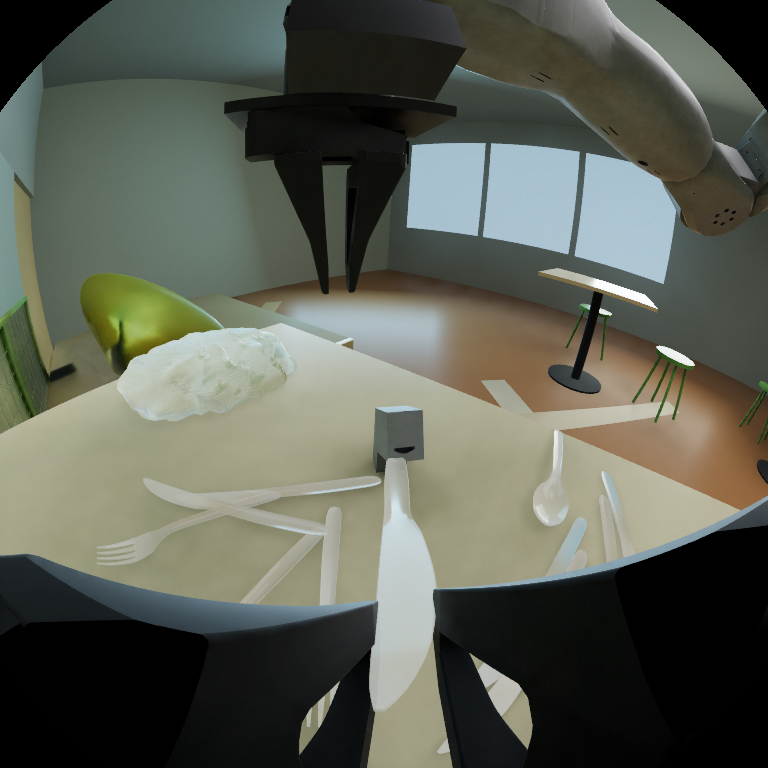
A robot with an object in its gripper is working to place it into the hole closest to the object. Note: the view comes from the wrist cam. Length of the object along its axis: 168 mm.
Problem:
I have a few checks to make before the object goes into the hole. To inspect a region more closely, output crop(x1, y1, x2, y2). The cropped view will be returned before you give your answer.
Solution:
crop(340, 430, 440, 530)
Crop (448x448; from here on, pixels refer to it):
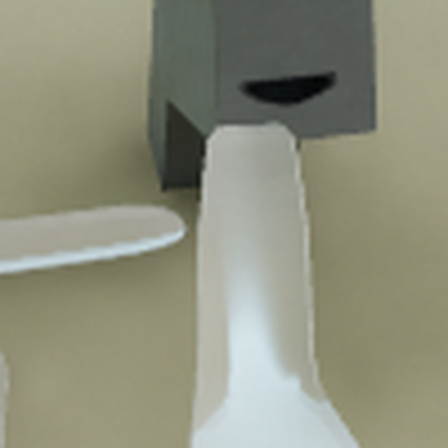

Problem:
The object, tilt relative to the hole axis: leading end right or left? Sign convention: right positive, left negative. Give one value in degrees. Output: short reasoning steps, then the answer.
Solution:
Leading end at (250, 127)
50 mm back along its center line: (257, 251)
If it were straight, that would be at (372, 232)
The difference has a component of 111.1 px left
At about 8.74 px/mm, that's 111.1 / 8.74 = 12.7 mm
Its back end leans asin(12.7 / 50) = 15° that way, so its leading end points right
Answer: 15

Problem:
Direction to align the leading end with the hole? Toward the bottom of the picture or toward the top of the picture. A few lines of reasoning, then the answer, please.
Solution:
Leading end at (250, 127), hole at (289, 91)
Gap along the axis ≈ 10.3 mm
Pushed straight in, it lands at (231, 111)
Its miss has a component of 16.7 px toward the bottom of the picture
Scale that way ≈ 6.48 px/mm
Offset = 16.7 / 6.48 = 2.6 mm
Answer: up

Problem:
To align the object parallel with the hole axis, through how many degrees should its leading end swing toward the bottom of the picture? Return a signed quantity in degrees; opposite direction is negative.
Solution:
2

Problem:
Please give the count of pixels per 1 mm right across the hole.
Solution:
6.4

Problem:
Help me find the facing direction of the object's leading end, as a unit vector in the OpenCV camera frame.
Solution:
[0.02, -0.05, 1.00]

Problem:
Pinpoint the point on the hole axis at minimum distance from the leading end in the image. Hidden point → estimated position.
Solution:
(310, 106)
